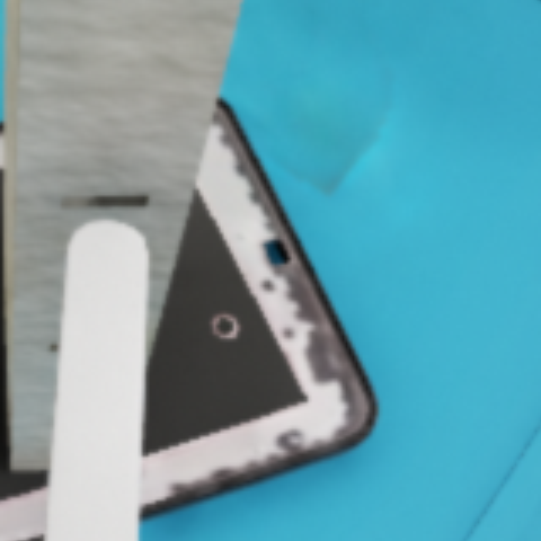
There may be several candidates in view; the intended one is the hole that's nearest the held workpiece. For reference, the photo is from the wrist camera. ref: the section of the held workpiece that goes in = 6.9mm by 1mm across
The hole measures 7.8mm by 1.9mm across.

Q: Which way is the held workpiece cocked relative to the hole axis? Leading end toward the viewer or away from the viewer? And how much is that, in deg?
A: 1.3 degrees toward
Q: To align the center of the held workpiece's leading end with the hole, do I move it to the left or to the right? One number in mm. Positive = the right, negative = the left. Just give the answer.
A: 0
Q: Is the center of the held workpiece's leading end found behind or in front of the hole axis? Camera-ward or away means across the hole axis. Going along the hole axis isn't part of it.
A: In front
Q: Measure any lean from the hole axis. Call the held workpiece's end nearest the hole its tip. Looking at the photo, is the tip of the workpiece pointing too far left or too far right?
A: It's pointing too far right.
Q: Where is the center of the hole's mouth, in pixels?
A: (104, 202)
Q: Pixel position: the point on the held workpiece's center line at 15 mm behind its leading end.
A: (100, 388)
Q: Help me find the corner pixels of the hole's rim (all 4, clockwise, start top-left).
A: (61, 197), (149, 195), (146, 206), (60, 208)
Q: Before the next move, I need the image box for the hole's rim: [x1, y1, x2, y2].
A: [60, 195, 149, 208]
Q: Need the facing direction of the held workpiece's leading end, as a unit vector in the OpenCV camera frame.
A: [0.05, -0.81, 0.58]
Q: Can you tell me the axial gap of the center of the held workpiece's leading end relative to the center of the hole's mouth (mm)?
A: 4
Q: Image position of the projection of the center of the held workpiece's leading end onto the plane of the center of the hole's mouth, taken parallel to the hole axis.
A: (105, 178)
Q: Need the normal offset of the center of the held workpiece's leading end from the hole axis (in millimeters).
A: 4
